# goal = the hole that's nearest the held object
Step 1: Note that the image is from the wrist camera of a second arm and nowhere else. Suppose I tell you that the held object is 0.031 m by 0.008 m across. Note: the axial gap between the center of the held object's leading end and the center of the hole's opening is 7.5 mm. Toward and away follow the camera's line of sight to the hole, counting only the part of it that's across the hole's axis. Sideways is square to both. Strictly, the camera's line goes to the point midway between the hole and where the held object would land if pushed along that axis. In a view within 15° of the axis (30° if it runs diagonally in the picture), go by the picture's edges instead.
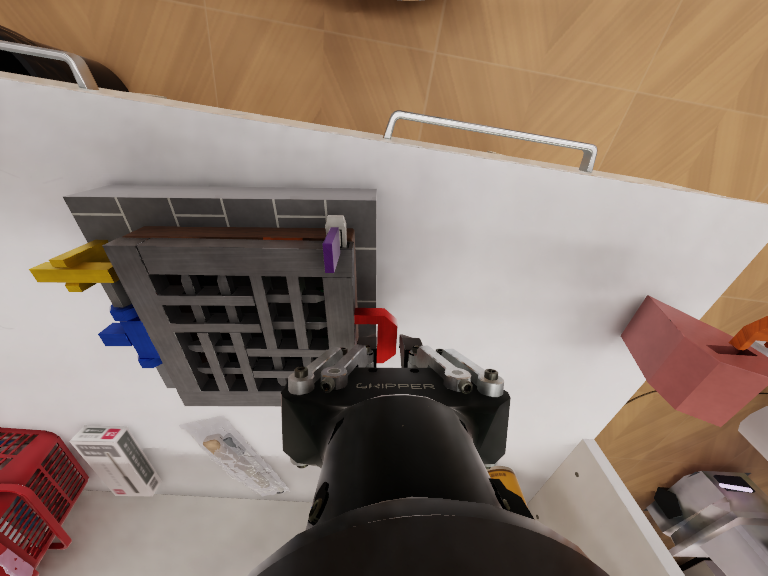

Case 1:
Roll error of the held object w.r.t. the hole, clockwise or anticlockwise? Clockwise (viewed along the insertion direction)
clockwise
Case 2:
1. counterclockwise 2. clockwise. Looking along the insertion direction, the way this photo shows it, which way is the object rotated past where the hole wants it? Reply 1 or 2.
2
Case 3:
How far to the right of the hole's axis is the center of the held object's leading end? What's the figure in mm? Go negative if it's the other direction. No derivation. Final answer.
7.7
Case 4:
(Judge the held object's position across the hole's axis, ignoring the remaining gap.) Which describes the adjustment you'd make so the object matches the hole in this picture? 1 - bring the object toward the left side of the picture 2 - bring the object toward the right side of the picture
1
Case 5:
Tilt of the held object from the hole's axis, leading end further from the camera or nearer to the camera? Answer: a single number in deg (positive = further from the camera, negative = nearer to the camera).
0
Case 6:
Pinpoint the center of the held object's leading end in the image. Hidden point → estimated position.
(753, 348)
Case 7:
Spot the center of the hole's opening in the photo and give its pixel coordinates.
(731, 350)
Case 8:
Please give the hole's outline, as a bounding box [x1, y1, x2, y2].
[705, 344, 758, 356]
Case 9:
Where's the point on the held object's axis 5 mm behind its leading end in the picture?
(759, 343)
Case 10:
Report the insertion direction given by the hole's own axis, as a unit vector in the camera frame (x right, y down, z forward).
[-0.09, 0.86, 0.51]
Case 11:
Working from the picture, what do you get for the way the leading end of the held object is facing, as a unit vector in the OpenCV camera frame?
[-0.09, 0.85, 0.52]
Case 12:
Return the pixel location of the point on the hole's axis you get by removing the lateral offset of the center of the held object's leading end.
(738, 343)
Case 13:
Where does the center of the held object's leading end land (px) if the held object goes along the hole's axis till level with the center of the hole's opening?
(746, 355)
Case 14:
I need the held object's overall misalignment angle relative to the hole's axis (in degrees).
1
